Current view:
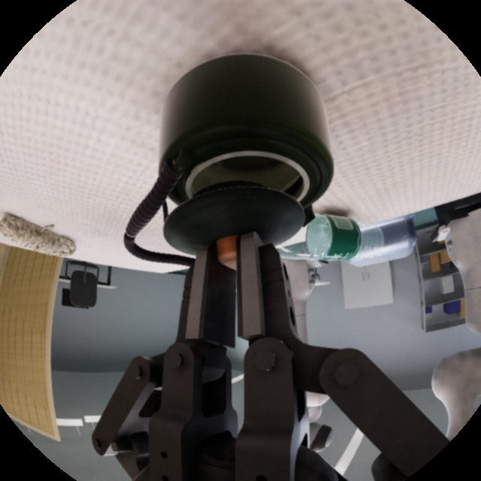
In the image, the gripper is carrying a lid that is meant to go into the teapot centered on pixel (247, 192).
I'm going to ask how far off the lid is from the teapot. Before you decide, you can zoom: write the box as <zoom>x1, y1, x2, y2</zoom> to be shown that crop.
<zoom>100, 90, 350, 340</zoom>
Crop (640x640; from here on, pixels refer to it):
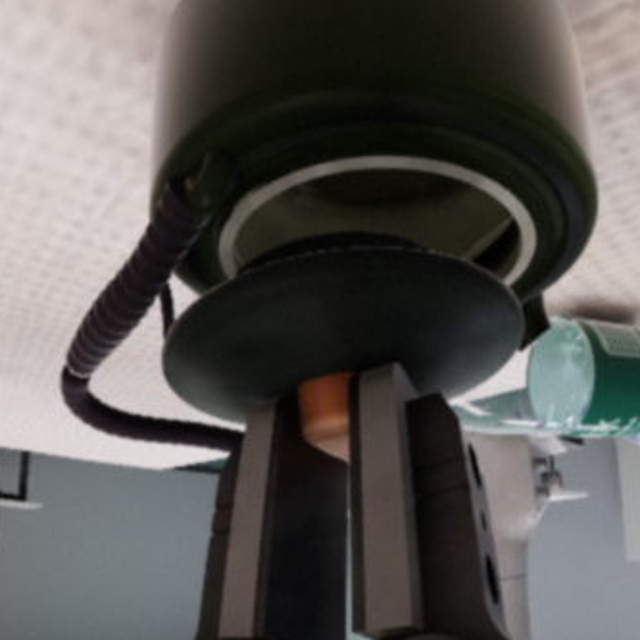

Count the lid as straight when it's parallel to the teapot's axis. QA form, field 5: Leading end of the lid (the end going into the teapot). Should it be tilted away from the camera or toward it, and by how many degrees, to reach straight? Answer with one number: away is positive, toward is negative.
-5.1°

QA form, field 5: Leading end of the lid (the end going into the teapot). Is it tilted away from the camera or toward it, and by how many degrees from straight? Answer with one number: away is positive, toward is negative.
5.1°

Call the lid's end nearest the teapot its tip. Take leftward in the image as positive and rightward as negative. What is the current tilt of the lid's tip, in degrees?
5.9°

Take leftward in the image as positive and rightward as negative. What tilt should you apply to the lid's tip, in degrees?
-5.9°
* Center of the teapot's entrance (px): (378, 263)
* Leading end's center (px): (337, 304)
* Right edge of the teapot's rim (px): (518, 263)
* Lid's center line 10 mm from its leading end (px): (344, 354)
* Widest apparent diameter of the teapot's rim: 290 px
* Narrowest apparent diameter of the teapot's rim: 152 px
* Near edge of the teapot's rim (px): (382, 168)
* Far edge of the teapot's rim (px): (375, 322)
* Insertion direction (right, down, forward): [-0.03, -0.96, 0.29]
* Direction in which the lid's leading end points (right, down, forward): [-0.13, -0.92, 0.37]
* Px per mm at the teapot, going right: 5.4
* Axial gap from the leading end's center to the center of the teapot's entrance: 8.4 mm
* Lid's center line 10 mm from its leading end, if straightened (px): (338, 356)
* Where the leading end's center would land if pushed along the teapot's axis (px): (337, 264)
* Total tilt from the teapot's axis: 7.8°
